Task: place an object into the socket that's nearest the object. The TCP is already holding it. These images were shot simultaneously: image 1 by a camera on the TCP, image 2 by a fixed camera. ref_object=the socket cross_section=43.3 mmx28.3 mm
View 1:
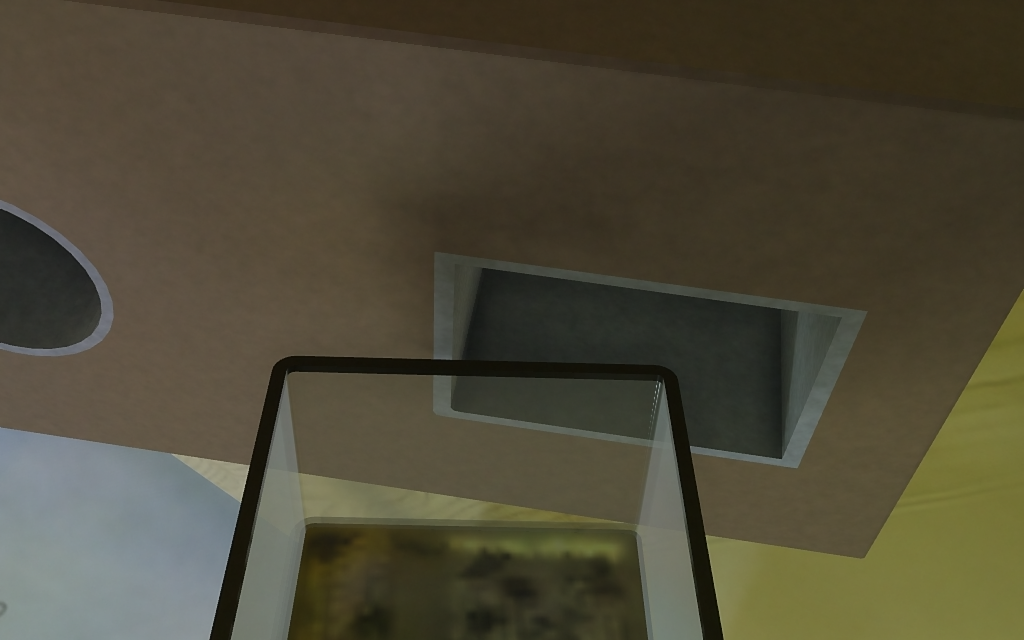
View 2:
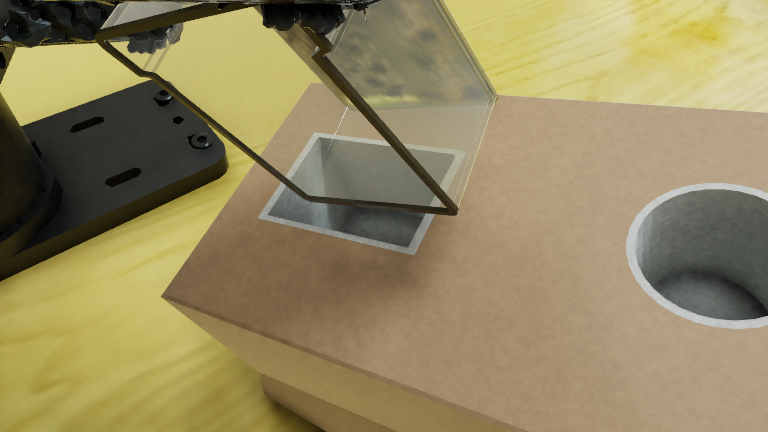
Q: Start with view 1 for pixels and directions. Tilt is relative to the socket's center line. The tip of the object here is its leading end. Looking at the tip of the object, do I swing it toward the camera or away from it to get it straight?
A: Toward

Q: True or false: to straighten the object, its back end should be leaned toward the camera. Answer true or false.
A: false

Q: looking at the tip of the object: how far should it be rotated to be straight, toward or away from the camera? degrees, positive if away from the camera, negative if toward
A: -10°

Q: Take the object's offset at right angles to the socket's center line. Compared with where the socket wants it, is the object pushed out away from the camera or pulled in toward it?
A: Pushed out

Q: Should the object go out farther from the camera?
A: No

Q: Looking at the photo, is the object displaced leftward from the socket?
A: Yes

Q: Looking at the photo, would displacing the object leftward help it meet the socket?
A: No

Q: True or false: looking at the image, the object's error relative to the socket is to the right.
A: False

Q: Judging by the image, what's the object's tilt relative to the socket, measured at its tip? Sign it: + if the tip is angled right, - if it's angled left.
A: -8°

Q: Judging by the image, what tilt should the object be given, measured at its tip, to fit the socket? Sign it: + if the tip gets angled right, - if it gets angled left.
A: 8°
